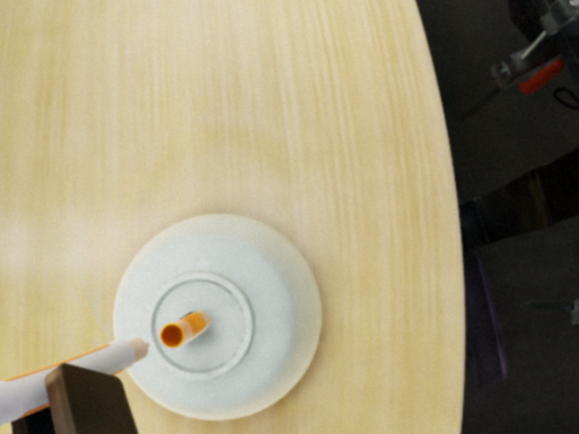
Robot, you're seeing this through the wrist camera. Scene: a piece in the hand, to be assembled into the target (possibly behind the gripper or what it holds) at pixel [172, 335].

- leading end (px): (148, 344)
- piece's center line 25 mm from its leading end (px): (110, 361)
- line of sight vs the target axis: 15°
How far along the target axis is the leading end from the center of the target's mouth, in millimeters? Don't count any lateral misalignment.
Unclear from nearly end-on: about 23 to 44 mm. A side view would help.
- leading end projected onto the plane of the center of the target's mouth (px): (167, 337)
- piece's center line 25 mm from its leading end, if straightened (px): (125, 353)
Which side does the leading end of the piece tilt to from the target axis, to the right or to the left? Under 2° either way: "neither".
right
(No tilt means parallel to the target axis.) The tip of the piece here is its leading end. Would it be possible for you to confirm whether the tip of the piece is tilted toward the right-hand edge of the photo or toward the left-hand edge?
It is tilted toward the right-hand edge.
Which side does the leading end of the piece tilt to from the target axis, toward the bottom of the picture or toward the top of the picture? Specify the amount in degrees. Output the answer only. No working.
7° up
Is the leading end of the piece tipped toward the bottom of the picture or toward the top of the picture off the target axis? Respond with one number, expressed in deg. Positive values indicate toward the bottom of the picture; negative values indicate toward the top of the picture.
-7
